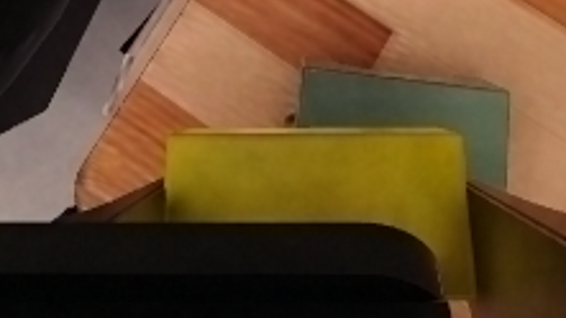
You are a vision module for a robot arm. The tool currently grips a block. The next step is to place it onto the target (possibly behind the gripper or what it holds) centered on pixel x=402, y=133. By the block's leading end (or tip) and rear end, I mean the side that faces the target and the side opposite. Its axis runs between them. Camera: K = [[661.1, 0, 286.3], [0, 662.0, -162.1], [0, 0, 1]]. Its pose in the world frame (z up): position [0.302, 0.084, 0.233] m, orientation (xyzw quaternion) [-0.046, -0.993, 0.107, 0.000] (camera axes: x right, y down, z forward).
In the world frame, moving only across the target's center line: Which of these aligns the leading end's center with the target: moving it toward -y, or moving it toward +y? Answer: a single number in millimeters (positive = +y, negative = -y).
-4.0
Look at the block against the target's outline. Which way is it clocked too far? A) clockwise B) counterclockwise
B
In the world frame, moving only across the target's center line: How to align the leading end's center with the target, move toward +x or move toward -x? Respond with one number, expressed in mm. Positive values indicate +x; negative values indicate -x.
-27.0
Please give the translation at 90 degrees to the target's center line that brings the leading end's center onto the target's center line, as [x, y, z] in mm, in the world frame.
[-27.0, -4.0, 0.0]
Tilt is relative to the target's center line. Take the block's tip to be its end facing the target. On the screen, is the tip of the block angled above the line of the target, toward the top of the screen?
No
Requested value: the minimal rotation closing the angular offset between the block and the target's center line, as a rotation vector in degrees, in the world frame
[-9, 0, 0]
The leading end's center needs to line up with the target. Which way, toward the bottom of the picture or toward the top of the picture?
up
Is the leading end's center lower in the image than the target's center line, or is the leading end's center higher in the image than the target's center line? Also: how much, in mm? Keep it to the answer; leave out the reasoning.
6.5 mm lower
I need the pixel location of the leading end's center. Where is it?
(313, 194)
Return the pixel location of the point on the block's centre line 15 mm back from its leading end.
(314, 204)
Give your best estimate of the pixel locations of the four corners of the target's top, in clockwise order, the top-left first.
(302, 65), (512, 90), (508, 204), (290, 176)
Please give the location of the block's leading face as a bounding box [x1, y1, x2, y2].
[182, 127, 448, 267]
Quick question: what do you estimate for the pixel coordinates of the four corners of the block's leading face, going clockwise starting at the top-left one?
(188, 128), (437, 127), (448, 266), (182, 267)
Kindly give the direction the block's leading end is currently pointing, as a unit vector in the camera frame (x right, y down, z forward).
[0.02, 0.37, 0.93]
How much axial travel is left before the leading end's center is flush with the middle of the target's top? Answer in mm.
Hard to tell when looking along the axis: roughly 26 to 48 mm. A look from the side would help.
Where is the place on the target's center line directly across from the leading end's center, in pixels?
(426, 165)
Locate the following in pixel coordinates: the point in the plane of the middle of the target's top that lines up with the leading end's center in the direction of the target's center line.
(310, 157)
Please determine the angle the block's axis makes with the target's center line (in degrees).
9
